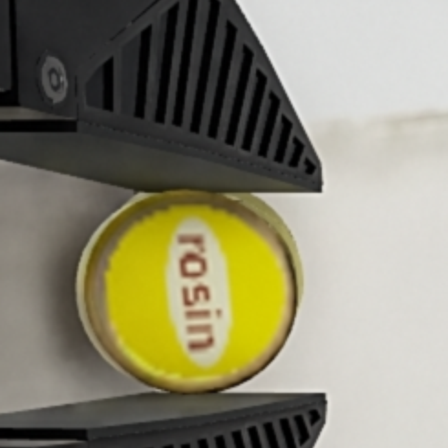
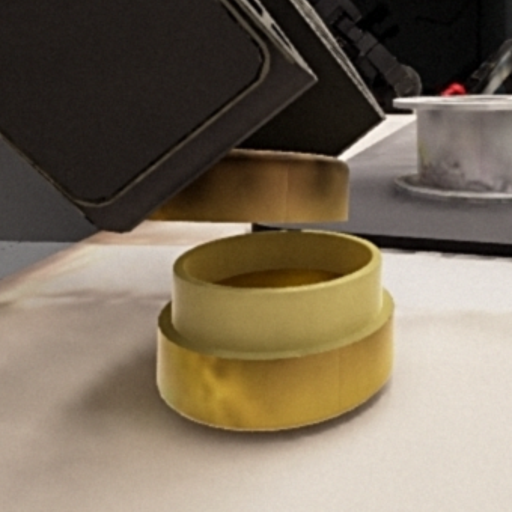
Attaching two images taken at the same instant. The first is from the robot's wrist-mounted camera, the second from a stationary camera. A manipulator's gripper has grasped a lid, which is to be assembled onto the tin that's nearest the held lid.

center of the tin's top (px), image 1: [218, 283]
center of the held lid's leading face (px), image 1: [185, 293]
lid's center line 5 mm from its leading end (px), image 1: [192, 292]
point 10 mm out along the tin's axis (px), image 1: [237, 295]
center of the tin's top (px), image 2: [280, 254]
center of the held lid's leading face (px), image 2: [235, 217]
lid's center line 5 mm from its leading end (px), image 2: [239, 179]
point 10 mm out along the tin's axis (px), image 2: [281, 178]
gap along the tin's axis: 5 mm
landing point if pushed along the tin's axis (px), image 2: [235, 253]
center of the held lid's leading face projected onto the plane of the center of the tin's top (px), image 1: [177, 287]
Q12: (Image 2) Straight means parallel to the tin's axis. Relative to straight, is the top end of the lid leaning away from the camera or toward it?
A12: It leans 10 degrees away from the camera.
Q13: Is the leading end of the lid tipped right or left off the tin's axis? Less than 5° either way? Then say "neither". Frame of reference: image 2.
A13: neither
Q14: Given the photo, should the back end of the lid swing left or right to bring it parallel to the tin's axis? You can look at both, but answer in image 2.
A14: left
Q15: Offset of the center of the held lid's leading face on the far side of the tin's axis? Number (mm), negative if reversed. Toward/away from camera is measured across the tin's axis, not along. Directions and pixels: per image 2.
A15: +2
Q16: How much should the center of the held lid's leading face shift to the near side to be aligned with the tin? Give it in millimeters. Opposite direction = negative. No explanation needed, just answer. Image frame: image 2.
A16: +2
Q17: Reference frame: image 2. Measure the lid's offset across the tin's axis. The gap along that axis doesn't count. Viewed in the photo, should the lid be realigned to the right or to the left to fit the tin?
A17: Right
